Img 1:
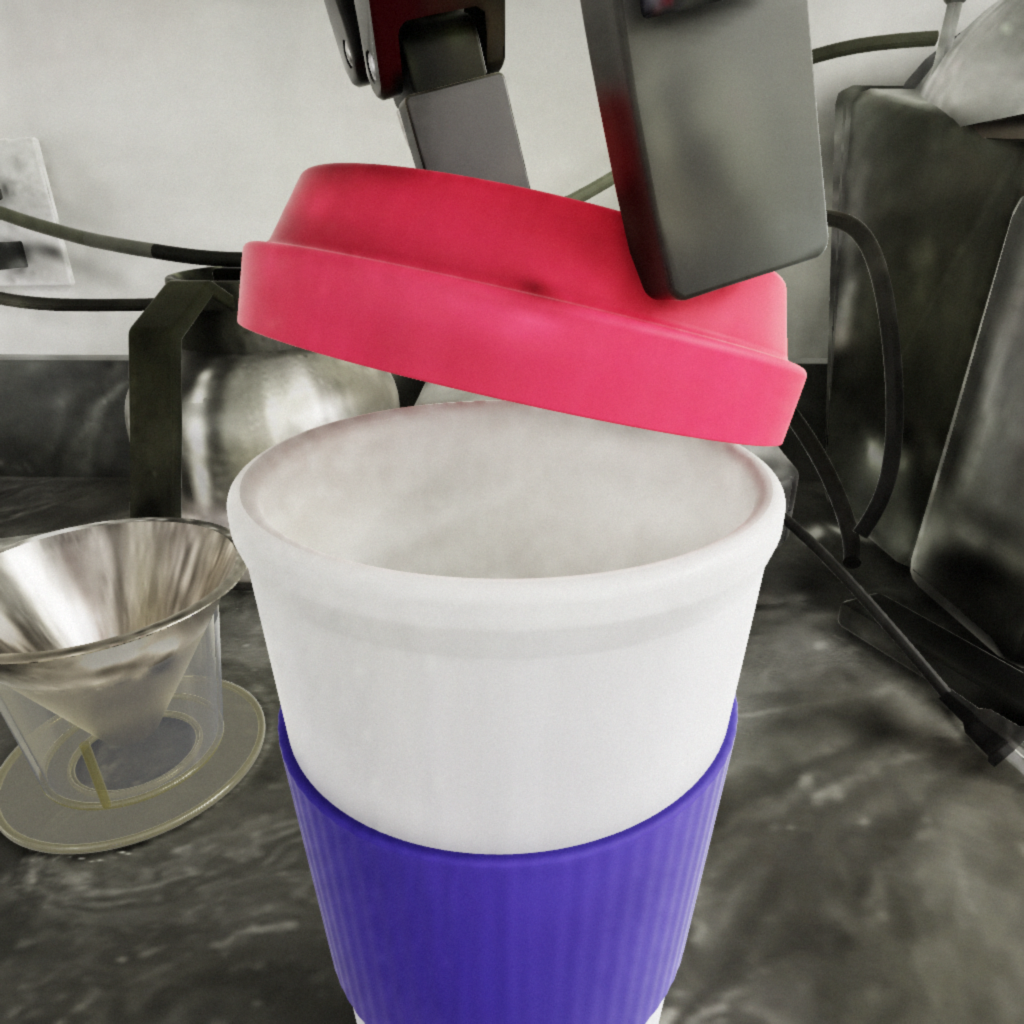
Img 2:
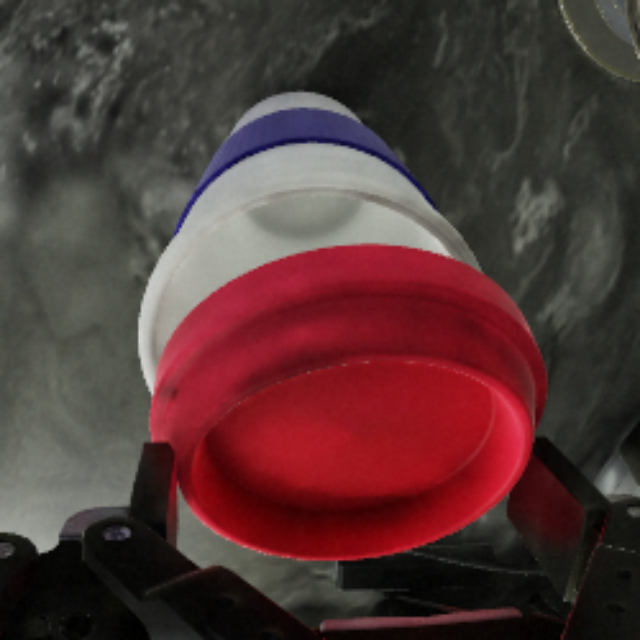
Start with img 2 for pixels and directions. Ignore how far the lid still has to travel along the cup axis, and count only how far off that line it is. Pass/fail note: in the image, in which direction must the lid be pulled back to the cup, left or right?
Left
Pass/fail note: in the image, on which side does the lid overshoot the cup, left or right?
Right
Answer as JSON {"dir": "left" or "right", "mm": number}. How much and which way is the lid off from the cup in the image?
{"dir": "right", "mm": 5.8}
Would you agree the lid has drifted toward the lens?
No
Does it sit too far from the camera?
Yes.
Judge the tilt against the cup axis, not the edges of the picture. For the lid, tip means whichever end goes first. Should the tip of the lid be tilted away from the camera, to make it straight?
Yes
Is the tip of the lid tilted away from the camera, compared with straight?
No
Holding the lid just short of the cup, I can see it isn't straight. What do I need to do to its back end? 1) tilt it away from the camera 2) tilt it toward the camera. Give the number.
2
